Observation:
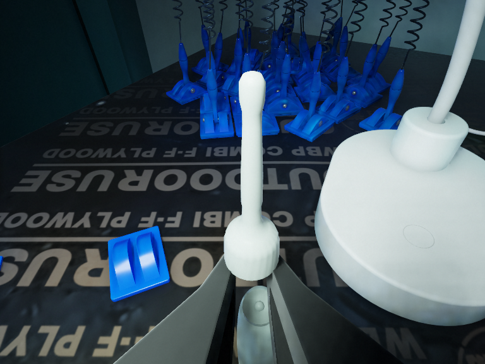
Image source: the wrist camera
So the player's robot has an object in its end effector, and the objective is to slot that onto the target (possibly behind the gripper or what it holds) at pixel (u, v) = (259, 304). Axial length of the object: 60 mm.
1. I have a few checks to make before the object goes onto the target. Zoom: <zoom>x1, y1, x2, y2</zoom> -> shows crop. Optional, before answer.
<zoom>160, 190, 310, 340</zoom>
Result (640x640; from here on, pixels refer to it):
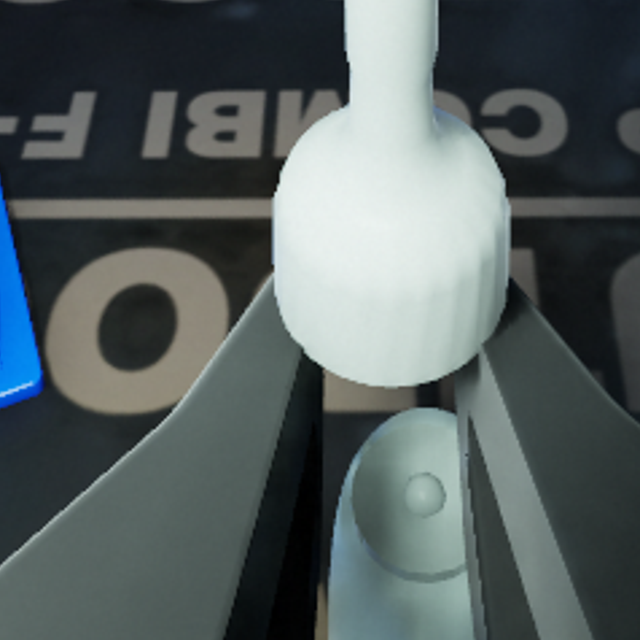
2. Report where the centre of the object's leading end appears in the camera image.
(390, 280)
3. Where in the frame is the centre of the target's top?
(424, 487)
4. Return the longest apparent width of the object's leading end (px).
233 px
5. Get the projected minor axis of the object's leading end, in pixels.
202 px
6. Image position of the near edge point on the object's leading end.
(385, 389)
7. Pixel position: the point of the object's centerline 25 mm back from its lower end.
(391, 56)
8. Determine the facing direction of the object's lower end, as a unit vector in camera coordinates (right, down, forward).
[0.02, 0.75, 0.66]
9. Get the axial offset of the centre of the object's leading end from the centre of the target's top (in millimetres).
27 mm
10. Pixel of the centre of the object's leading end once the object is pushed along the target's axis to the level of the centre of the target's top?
(389, 438)
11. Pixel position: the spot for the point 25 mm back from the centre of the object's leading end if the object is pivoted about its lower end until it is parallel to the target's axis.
(392, 65)
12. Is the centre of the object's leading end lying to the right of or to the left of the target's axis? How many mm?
left, 3 mm
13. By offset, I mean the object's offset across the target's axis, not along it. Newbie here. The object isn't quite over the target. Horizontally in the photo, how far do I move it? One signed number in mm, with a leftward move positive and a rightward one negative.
-3 mm
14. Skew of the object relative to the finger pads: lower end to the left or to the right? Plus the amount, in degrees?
0.0 degrees
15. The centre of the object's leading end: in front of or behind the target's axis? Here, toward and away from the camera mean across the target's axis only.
behind
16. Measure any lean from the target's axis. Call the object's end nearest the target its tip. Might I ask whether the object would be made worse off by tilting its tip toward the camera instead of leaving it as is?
Yes
